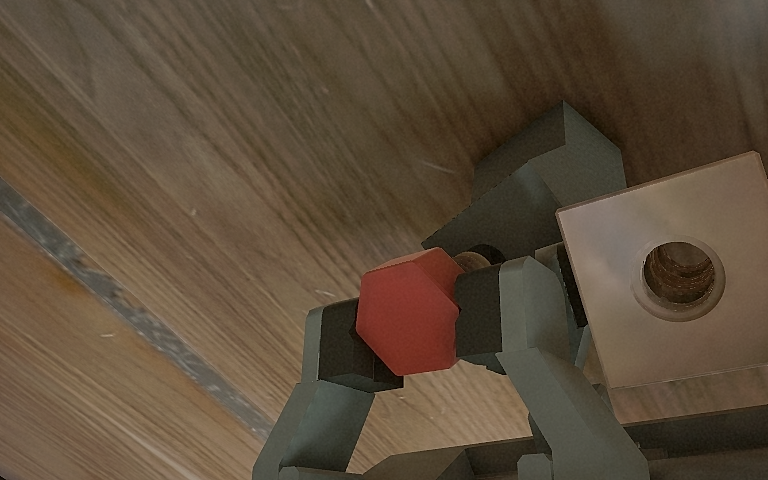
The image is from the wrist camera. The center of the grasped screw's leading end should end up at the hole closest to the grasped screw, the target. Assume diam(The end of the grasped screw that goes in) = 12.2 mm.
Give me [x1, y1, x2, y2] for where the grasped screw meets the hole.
[360, 140, 550, 330]
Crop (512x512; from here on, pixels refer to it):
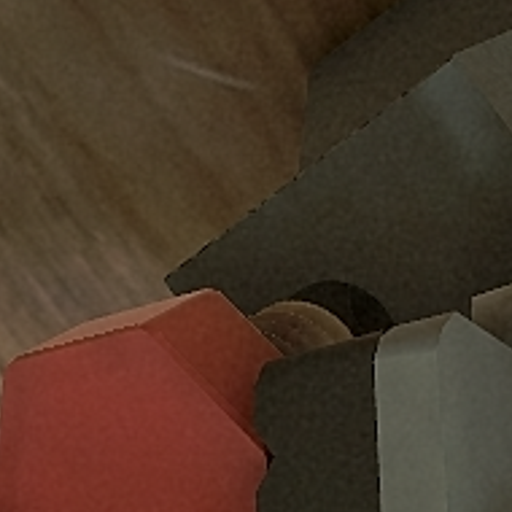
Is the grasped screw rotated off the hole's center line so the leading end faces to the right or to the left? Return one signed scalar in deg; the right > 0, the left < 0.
2
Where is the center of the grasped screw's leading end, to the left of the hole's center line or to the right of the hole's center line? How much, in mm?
2.5 mm right
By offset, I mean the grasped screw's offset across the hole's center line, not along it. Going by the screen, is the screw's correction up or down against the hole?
The correction is down on the screen.
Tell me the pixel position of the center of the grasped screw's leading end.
(304, 364)
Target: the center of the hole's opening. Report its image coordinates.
(336, 345)
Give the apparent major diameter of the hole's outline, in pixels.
135
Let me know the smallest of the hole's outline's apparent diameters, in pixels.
119
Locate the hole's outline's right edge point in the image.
(401, 356)
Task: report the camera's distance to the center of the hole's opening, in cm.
17.2 cm
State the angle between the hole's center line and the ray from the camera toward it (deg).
27
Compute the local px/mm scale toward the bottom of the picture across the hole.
9.7
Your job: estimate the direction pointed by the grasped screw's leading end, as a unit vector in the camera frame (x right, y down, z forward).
[0.52, -0.23, 0.82]
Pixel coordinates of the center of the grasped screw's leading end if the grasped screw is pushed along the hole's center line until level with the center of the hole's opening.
(362, 321)
